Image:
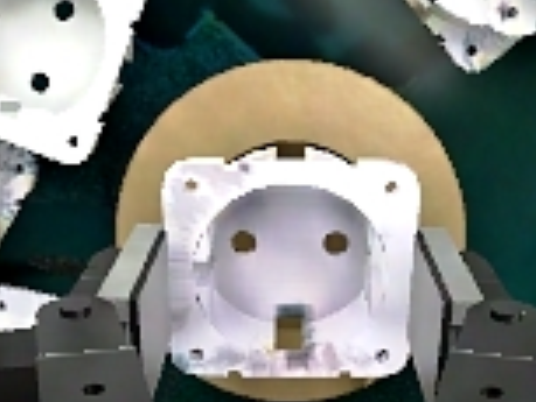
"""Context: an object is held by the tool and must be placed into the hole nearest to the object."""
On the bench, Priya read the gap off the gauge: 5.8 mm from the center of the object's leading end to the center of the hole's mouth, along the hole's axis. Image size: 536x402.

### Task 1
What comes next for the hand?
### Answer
Swing the object's tail end 12° up in the image, pivoting on its leading end. Then slide it straight in.

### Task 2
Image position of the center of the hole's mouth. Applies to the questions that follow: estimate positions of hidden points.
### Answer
[290, 237]

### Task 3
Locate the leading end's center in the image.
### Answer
[289, 240]

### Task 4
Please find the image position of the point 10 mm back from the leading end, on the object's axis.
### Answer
[290, 259]

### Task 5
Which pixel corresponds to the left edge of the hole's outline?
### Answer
[193, 236]

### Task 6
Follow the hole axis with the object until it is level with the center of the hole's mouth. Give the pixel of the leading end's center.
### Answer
[290, 236]
